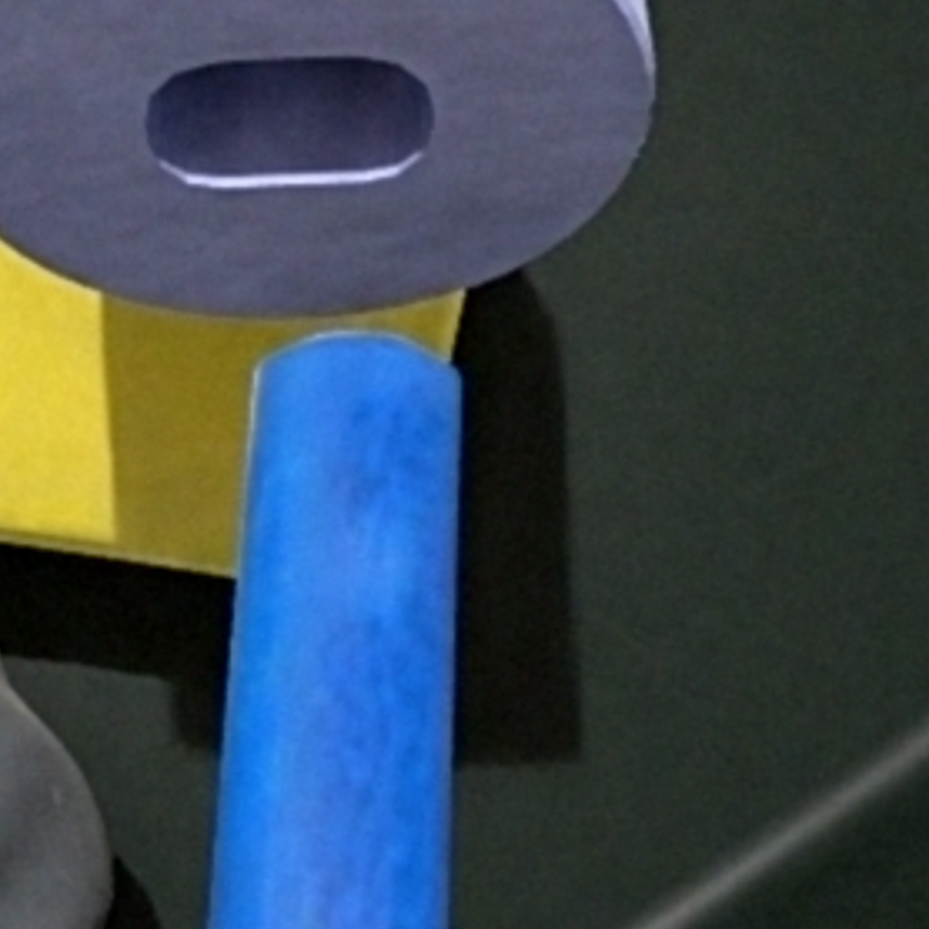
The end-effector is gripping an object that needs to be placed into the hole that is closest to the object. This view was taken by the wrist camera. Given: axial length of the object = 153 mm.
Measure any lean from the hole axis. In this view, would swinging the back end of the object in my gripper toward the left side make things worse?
Yes
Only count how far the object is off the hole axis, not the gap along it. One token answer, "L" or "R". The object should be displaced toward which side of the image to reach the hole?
L
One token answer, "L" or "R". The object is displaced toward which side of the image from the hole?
R
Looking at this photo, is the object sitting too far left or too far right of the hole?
It's sitting too far right.
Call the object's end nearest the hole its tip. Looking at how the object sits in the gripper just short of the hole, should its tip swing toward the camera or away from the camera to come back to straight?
Its tip should swing 4° away from the camera.
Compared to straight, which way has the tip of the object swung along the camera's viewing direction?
Toward the camera
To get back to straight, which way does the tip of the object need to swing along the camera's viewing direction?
Away from the camera
